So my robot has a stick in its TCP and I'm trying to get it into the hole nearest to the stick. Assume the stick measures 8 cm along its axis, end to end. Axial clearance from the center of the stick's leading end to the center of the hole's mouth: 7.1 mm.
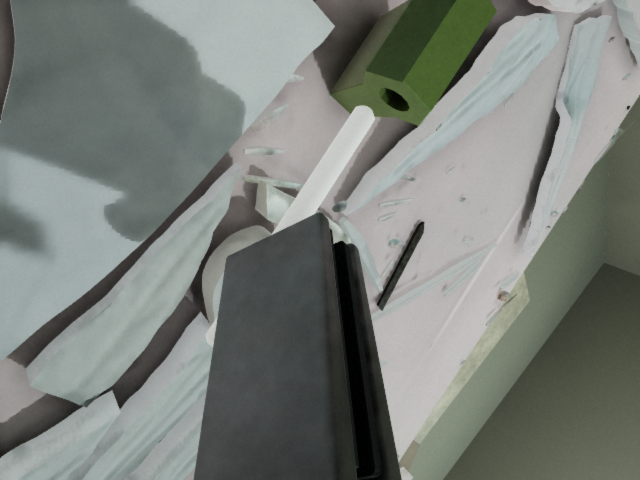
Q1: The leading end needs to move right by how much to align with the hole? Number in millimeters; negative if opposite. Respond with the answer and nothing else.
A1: 4.9
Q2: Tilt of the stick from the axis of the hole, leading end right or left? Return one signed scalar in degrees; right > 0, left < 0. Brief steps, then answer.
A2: Leading end at [367, 110]
30 mm back along its center line: [314, 191]
If it were straight, that would be at [312, 194]
The difference has a component of 0.9 px right
At about 3.44 px/mm, that's 0.9 / 3.44 = 0.3 mm
Its tail end leans asin(0.3 / 30) = 1° that way, so its leading end points left
Answer: -1
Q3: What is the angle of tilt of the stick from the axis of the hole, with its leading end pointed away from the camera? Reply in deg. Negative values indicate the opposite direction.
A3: 10
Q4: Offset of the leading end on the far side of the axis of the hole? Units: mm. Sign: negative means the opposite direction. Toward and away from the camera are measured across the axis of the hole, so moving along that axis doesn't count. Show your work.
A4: Leading end at [367, 110], hole at [393, 100]
Gap along the axis ≈ 7.1 mm
Pushed straight in, it lands at [380, 90]
Its miss has a component of 0.2 px closer to the camera
Scale that way ≈ 1.41 px/mm
Offset = 0.2 / 1.41 = 0.1 mm
Answer: -0.1
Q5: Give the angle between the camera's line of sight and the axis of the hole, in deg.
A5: 67
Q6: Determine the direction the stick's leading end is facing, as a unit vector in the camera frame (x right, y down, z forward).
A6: [0.53, -0.83, 0.18]
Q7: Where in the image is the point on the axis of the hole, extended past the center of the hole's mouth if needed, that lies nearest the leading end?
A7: [380, 119]
